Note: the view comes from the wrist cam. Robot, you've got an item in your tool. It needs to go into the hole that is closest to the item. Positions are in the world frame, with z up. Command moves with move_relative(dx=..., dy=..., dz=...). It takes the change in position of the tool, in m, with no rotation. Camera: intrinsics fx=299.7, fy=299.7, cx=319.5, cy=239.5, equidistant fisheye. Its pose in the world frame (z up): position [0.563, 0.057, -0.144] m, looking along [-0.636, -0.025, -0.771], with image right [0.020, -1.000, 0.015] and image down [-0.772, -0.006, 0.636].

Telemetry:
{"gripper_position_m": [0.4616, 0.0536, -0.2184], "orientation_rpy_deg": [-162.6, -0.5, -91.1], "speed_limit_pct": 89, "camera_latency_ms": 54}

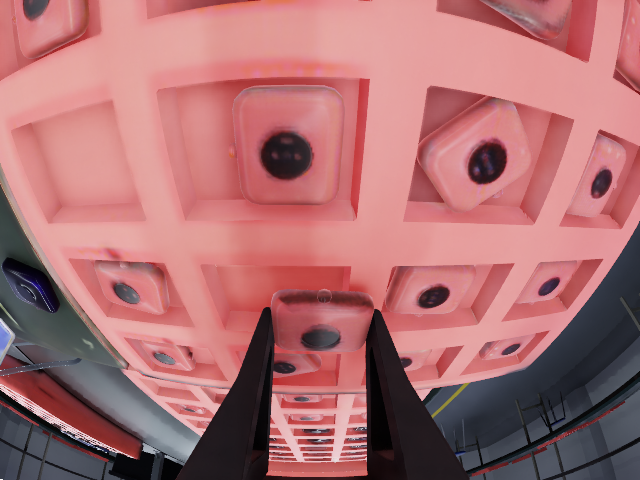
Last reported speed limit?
89%

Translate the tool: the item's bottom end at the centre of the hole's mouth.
move_relative(dx=-0.0001, dy=0.0188, dz=-0.0067)
